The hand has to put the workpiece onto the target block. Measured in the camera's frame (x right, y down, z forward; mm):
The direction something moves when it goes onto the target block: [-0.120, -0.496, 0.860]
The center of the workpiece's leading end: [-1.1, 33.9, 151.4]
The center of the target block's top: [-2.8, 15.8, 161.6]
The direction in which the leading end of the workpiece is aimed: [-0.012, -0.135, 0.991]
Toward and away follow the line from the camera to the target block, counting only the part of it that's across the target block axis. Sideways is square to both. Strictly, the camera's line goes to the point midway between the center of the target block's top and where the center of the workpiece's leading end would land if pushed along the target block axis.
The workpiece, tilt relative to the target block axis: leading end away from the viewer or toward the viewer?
Away
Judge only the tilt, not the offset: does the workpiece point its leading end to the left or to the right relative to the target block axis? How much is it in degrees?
Right, 3 degrees
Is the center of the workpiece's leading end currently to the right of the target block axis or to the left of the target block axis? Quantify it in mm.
Left, 2 mm
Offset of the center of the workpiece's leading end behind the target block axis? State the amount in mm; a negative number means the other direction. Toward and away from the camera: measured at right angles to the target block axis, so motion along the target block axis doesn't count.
10
